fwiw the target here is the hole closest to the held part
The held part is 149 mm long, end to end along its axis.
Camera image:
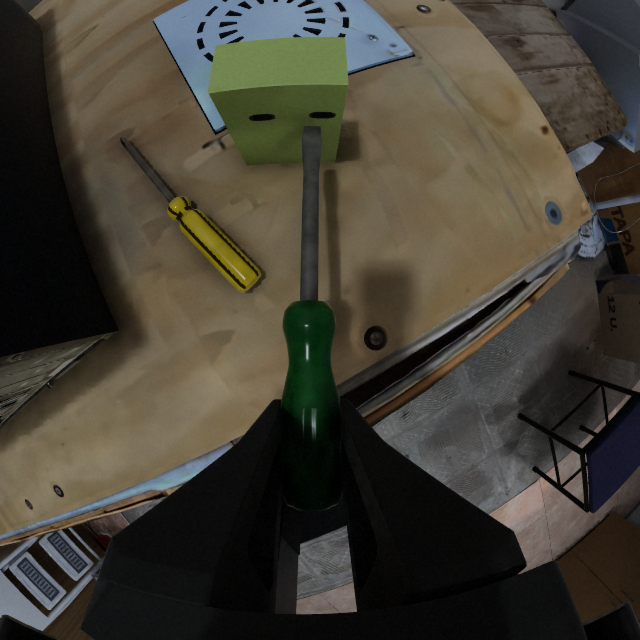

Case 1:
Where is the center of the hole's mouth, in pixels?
(322,115)
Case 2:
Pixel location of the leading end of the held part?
(312,126)
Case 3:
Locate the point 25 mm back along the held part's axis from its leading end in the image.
(311,171)
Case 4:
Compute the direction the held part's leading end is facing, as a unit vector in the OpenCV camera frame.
[-0.01, -0.99, 0.14]
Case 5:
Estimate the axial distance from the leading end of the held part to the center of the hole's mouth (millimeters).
5.3
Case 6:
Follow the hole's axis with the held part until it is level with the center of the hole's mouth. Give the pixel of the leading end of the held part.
(312,116)
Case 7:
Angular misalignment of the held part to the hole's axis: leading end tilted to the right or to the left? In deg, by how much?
0.4 deg right
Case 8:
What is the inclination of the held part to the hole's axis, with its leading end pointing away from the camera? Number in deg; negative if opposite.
12.5
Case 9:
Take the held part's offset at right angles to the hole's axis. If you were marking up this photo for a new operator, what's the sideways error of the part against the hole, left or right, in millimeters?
Left, 4.5 mm
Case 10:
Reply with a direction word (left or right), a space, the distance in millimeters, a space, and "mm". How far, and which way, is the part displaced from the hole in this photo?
left 4.5 mm
